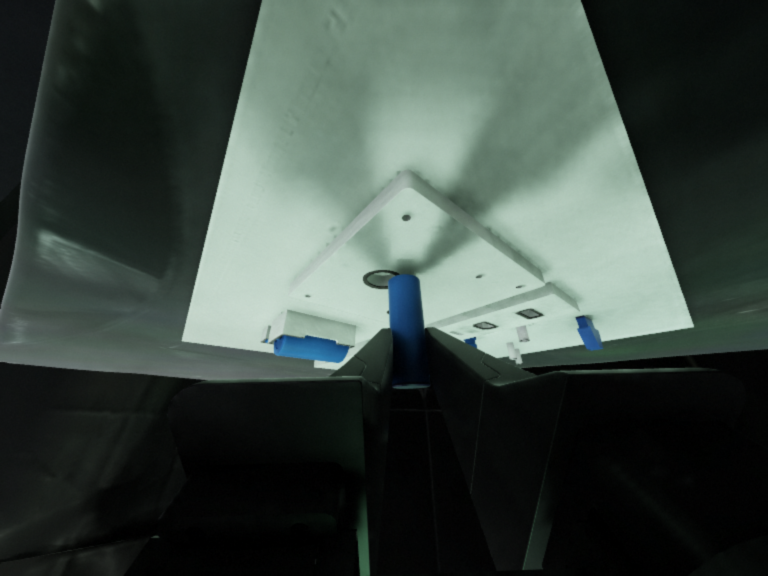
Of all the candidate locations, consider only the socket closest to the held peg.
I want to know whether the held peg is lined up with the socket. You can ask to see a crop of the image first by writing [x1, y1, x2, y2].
[290, 190, 520, 420]
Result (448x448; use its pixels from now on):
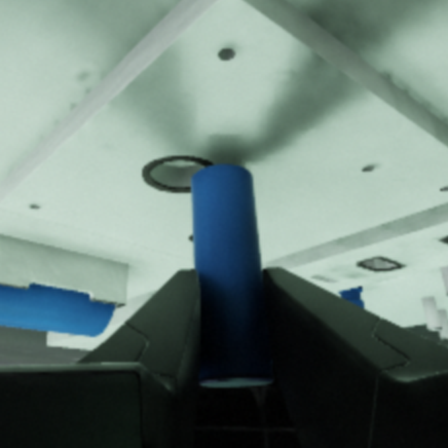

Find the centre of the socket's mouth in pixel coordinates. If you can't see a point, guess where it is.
x=180, y=175

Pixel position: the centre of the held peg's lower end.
x=221, y=178

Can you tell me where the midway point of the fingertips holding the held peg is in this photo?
x=222, y=290

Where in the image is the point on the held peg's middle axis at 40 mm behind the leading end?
x=232, y=338

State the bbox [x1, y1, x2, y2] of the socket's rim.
[150, 160, 210, 189]

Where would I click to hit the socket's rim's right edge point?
x=211, y=175

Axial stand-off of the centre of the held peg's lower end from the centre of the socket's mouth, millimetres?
6.1 mm

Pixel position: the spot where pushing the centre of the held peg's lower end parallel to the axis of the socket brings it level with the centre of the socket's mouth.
x=220, y=157

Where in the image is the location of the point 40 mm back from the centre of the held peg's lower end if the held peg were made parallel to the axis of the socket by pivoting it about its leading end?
x=227, y=338

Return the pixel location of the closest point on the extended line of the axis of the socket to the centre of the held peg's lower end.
x=180, y=195

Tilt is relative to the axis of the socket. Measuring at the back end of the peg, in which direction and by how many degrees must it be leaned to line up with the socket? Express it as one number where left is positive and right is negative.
+2°

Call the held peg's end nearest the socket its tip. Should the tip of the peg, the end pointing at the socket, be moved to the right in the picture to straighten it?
Yes

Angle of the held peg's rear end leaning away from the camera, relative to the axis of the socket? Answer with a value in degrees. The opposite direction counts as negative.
0

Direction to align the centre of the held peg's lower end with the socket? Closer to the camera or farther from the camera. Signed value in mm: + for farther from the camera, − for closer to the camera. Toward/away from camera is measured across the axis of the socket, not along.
9.6
